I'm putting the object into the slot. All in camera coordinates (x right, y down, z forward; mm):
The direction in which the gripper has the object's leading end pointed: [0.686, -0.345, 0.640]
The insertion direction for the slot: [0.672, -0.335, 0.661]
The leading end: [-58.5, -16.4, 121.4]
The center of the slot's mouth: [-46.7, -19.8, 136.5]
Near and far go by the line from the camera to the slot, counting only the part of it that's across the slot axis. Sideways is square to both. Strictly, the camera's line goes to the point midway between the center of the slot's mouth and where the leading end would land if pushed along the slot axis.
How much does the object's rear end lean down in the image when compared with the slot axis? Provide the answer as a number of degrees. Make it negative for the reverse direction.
1
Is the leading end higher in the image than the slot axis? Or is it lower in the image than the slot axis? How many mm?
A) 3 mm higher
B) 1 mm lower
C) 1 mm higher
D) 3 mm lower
A
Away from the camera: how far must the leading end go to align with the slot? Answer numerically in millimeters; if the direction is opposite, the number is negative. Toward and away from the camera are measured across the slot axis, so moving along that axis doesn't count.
3
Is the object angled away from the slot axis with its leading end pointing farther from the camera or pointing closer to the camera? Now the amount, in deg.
1° closer
